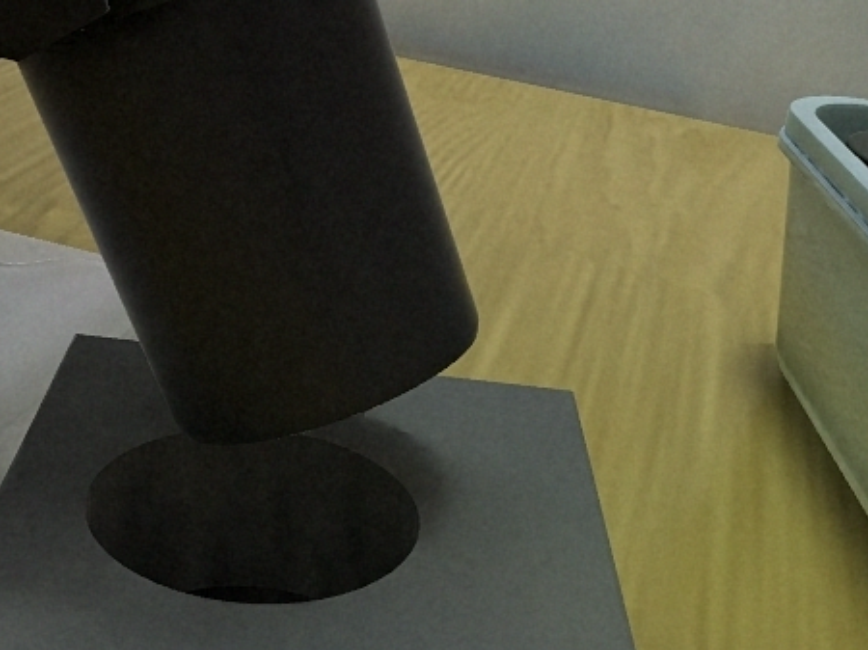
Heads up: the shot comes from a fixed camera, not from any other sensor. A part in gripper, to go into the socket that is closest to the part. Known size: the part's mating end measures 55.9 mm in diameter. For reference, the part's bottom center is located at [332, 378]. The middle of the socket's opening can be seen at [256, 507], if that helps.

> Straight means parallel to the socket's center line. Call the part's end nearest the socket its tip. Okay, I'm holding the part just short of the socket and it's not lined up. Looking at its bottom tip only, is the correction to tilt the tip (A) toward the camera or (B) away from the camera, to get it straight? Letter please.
B
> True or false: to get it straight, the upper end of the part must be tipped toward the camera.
True
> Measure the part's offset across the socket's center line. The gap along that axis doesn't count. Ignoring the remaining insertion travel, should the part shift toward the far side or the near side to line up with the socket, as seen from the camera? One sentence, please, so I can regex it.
It should shift toward the near side.
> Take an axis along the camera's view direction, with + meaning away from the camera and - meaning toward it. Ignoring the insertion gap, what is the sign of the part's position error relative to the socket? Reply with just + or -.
+
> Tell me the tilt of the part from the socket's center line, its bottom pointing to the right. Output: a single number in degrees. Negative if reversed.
25
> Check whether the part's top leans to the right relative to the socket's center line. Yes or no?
No
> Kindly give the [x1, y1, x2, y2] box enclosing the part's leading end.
[184, 317, 480, 450]
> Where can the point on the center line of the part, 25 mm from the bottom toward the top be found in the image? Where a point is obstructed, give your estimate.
[280, 242]
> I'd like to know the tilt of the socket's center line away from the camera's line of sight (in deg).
58 degrees
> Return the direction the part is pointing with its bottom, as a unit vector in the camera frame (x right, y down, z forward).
[0.29, 0.86, 0.43]
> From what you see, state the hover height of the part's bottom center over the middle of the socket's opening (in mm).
19.1 mm
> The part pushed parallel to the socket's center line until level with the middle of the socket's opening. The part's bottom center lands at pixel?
[323, 471]
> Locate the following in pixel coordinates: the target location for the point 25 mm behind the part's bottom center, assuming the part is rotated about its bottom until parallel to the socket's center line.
[345, 243]
